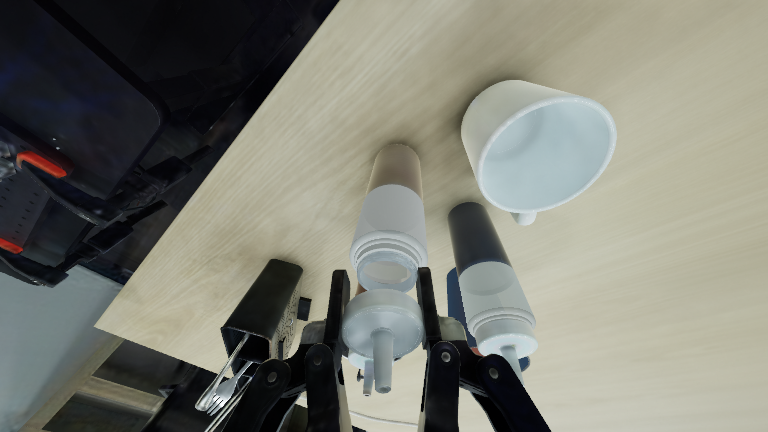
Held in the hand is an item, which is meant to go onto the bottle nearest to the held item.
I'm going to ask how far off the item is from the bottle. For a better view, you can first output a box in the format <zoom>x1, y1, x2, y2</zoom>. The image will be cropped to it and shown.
<zoom>280, 182, 530, 432</zoom>
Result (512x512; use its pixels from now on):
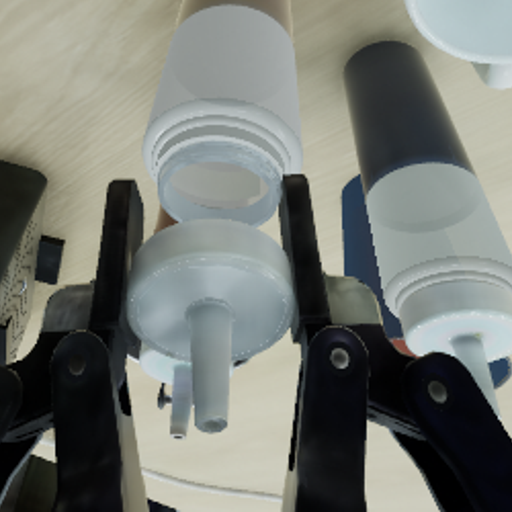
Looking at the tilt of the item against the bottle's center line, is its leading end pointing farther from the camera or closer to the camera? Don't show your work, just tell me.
farther
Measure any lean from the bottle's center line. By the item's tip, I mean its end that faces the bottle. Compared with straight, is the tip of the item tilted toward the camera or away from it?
The tip is tilted 10° away from the camera.
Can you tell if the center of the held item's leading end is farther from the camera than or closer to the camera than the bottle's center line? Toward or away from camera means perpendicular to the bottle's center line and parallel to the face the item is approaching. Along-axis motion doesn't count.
farther
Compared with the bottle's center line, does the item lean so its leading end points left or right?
left
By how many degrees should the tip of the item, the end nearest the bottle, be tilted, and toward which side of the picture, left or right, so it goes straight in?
5° to the right
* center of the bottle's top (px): [217, 198]
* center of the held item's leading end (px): [210, 276]
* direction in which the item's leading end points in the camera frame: [-0.01, -0.47, 0.88]
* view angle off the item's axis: 51°
